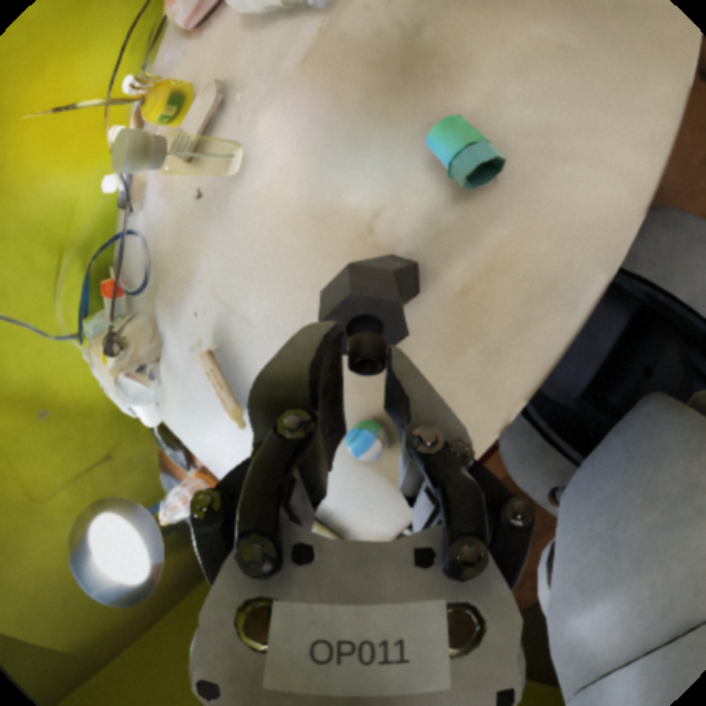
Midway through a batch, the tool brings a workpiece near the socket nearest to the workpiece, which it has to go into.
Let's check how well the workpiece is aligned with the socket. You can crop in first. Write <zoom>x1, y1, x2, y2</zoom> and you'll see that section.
<zoom>290, 270, 430, 410</zoom>
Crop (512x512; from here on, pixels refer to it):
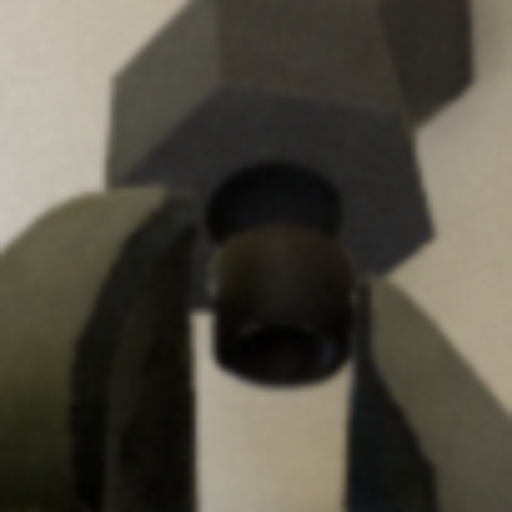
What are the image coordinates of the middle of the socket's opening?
(274, 216)
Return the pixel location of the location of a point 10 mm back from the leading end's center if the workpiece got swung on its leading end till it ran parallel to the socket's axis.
(288, 336)
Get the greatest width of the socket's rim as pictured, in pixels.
137 px
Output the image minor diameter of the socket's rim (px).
103 px
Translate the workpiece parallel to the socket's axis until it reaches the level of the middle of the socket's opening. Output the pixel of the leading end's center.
(275, 185)
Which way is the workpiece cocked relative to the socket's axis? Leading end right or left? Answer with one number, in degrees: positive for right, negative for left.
5
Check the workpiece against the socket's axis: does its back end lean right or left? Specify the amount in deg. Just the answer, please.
Left, 5°
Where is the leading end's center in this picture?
(282, 270)
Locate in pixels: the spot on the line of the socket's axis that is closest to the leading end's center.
(281, 302)
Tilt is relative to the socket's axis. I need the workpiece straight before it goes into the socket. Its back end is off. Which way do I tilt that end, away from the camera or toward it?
Toward the camera.
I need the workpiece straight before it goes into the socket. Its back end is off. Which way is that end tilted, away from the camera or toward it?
Away from the camera.
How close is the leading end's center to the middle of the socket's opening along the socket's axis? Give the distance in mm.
15 mm
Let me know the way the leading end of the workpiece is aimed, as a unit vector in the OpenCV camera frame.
[0.05, -0.80, 0.60]
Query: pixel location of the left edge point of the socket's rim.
(205, 223)
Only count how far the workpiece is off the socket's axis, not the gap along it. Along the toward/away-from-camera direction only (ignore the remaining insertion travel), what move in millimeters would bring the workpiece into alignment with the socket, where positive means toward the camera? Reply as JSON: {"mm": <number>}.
{"mm": -5}
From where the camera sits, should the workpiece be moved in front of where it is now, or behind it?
behind
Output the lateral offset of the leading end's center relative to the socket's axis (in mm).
5 mm
